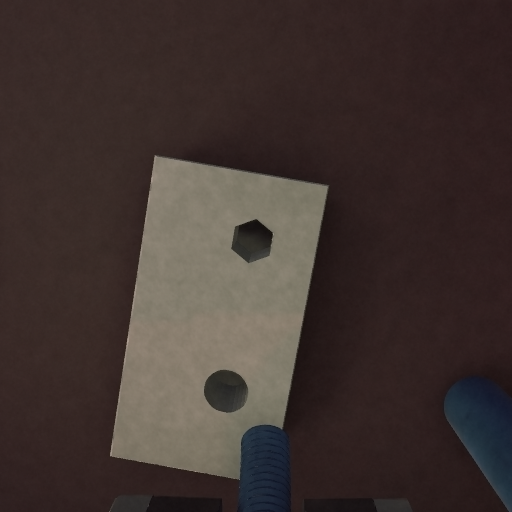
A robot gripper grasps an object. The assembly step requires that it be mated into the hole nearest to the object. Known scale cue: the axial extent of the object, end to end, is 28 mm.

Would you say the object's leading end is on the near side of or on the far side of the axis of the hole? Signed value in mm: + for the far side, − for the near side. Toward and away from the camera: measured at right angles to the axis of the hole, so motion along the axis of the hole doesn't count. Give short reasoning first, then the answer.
Leading end at (265, 439), hole at (226, 391)
Gap along the axis ≈ 27.8 mm
Pushed straight in, it lands at (267, 381)
Its miss has a component of 15.2 px to the near side
Scale that way ≈ 4.55 px/mm
Offset = 15.2 / 4.55 = 3.3 mm
Answer: -3.3
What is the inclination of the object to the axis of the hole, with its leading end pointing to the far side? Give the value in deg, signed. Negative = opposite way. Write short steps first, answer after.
Leading end at (265, 439)
10 mm back along its center line: (263, 491)
If it were straight, that would be at (264, 468)
The difference has a component of 25.4 px to the far side
At about 6.34 px/mm, that's 25.4 / 6.34 = 4.0 mm
Its rear end leans asin(4.0 / 10) = 24° that way, so its leading end points to the near side
Answer: -24
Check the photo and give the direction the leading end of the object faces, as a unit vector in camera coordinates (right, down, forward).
[0.05, -0.51, 0.86]
